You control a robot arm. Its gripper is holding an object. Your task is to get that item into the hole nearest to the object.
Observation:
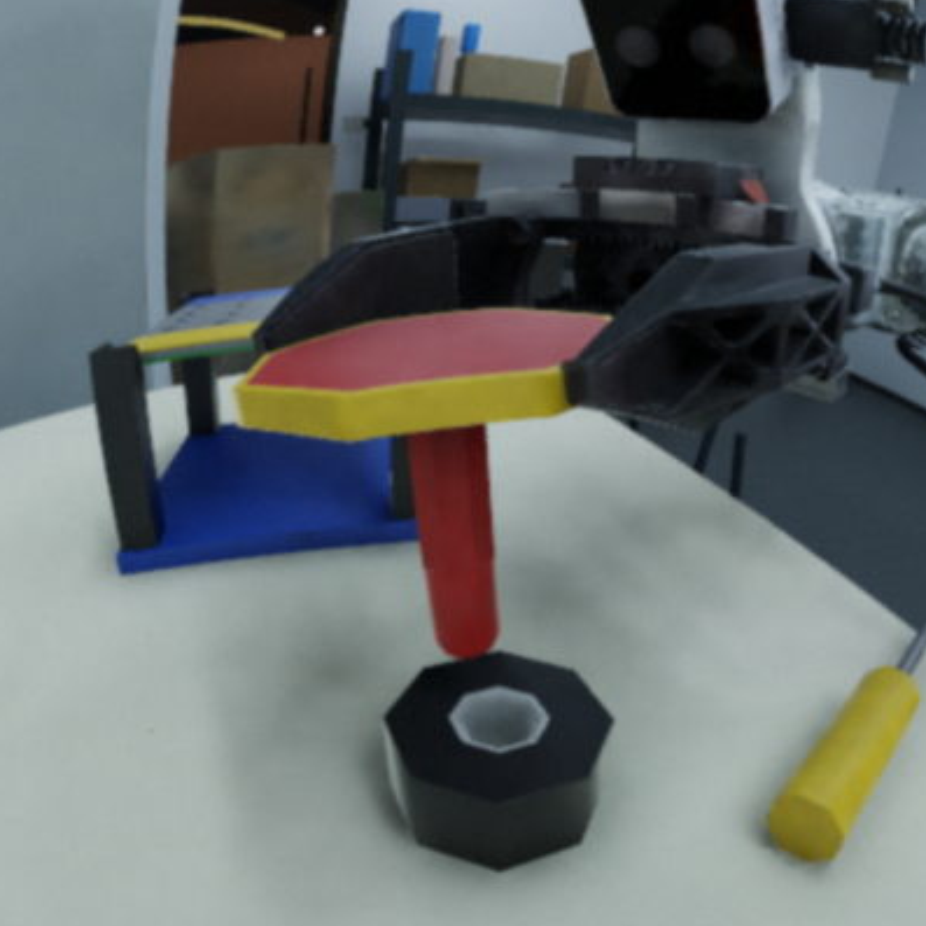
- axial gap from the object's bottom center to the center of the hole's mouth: 14.0 mm
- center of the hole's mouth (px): (498,717)
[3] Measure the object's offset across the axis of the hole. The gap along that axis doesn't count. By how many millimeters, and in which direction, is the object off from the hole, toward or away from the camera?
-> 6.0 mm away from the camera
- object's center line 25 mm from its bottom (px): (455,527)
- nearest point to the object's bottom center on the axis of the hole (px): (500,661)
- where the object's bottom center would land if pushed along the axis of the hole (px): (468,699)
